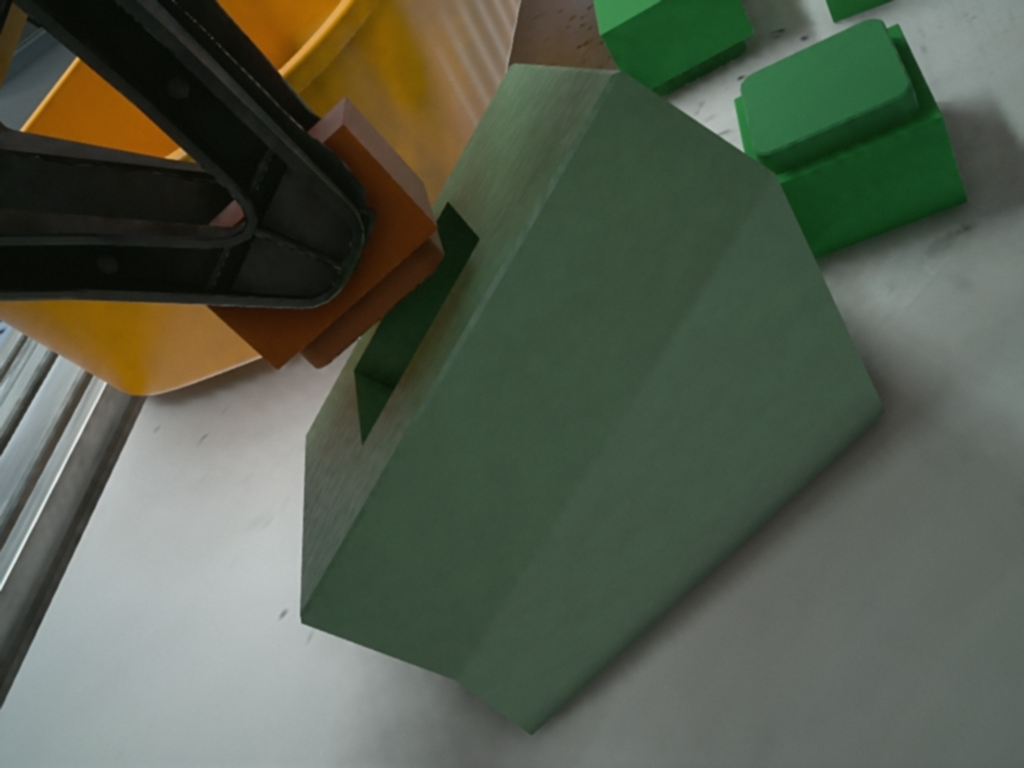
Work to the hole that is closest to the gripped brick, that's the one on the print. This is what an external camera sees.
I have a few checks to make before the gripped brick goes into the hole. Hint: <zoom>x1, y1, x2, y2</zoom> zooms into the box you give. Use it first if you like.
<zoom>170, 120, 610, 560</zoom>
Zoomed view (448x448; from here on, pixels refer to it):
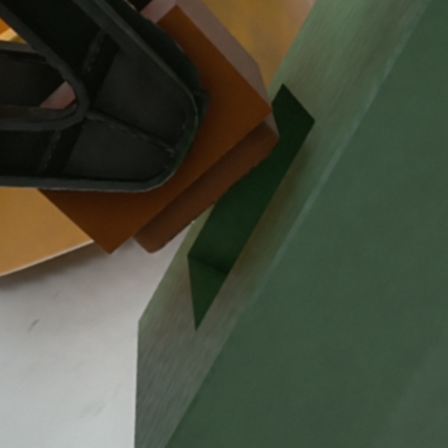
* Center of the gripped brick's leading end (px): [212, 175]
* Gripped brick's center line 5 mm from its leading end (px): [190, 152]
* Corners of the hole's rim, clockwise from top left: [282, 82], [315, 121], [195, 332], [187, 254]
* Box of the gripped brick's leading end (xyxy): [148, 99, 283, 261]
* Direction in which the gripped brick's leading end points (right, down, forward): [0.63, 0.66, 0.40]
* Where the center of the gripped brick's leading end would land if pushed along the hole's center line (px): [237, 187]
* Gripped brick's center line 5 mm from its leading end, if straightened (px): [184, 160]
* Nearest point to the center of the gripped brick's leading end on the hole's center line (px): [217, 183]

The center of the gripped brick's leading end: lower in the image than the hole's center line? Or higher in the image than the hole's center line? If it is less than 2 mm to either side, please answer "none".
none

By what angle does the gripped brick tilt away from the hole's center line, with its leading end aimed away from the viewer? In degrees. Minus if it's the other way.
5

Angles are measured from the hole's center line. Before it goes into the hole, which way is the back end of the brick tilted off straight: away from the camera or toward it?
The back end is tilted 5° toward the camera.

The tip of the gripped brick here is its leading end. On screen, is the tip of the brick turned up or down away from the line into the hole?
down

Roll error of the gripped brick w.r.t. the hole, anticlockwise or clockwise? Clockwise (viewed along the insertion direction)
Clockwise

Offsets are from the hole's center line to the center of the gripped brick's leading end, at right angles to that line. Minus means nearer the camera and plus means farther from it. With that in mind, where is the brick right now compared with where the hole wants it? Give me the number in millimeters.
+7.1 mm

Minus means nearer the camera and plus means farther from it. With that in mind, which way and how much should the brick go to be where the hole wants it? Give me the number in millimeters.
-7.1 mm
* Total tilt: 19 deg
